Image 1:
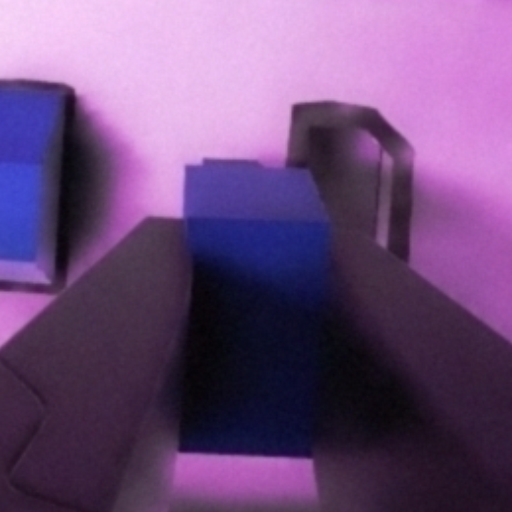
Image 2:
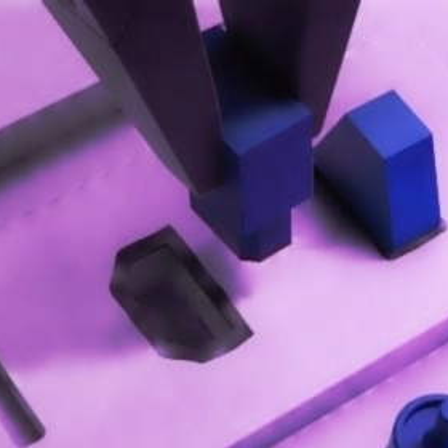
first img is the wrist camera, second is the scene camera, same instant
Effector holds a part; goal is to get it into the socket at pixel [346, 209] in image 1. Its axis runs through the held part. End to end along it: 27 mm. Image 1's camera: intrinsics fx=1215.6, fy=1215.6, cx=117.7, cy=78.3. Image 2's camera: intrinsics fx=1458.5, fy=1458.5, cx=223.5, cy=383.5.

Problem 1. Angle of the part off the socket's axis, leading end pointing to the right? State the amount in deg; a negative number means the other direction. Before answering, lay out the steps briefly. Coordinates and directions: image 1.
Leading end at (236, 235)
20 mm back along its center line: (247, 309)
If it were straight, that would be at (243, 281)
The difference has a component of 4.2 px to the right
At about 11.37 px/mm, that's 4.2 / 11.37 = 0.4 mm
Its back end leans asin(0.4 / 20) = 1° that way, so its leading end points to the left
Final answer: -1

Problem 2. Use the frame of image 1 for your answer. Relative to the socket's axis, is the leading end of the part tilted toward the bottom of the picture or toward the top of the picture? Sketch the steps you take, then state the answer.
Leading end at (236, 235)
20 mm back along its center line: (247, 309)
If it were straight, that would be at (243, 281)
The difference has a component of 27.6 px toward the bottom of the picture
At about 11.13 px/mm, that's 27.6 / 11.13 = 2.5 mm
Its back end leans asin(2.5 / 20) = 7° that way, so its leading end points toward the top of the picture
Final answer: Up

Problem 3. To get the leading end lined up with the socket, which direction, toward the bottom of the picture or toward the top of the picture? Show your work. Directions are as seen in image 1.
Leading end at (236, 235), socket at (346, 209)
Gap along the axis ≈ 7.9 mm
Pushed straight in, it lands at (233, 221)
Its miss has a component of 13.3 px toward the bottom of the picture
Scale that way ≈ 8.93 px/mm
Offset = 13.3 / 8.93 = 1.5 mm
Final answer: Up

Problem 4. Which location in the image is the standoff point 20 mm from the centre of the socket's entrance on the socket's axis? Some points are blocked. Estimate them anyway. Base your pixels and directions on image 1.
(373, 248)

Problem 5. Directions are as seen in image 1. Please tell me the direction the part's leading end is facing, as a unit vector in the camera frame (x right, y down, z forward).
[0.04, -0.20, 0.98]

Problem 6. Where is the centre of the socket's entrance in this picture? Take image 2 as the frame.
(173, 299)

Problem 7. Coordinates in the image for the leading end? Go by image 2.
(236, 221)

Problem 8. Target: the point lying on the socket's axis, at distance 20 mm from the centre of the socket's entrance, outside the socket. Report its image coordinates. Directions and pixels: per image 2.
(174, 220)

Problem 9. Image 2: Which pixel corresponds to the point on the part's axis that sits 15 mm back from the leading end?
(232, 149)

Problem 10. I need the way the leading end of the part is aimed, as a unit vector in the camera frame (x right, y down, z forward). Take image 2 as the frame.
[0.05, 0.56, 0.83]

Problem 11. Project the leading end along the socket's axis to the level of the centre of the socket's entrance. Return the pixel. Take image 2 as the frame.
(234, 251)
